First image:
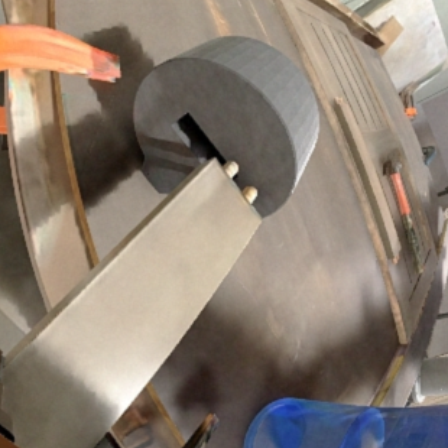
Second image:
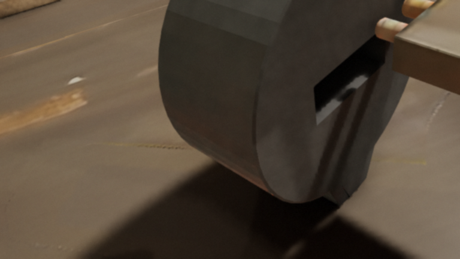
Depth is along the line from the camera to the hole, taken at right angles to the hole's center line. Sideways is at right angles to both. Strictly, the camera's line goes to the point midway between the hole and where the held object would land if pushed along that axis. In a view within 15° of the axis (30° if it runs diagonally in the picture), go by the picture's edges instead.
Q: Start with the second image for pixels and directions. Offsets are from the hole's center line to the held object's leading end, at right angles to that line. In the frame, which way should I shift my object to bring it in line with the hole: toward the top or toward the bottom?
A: bottom

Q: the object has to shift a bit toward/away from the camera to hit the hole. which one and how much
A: toward, 12.2 mm

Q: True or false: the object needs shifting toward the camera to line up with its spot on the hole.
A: True

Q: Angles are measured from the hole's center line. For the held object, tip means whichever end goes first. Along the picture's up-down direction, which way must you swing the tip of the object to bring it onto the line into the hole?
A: Downward

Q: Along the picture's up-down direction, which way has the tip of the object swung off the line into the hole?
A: Upward

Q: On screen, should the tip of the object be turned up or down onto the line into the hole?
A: down
